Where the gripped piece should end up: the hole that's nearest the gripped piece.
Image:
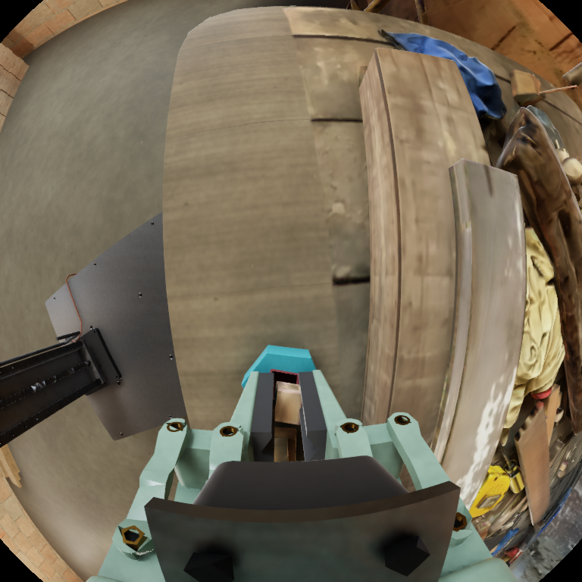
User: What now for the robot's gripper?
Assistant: Shift the gripped piece 2 mm left and 4 mm to the near side. Then push it straight in.
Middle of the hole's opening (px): (284, 390)
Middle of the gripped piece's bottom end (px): (287, 398)
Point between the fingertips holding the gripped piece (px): (286, 391)
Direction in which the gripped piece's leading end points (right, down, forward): [-0.04, -0.05, 1.00]
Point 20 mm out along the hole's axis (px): (284, 406)
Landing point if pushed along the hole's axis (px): (287, 396)
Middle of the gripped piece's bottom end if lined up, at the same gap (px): (284, 392)
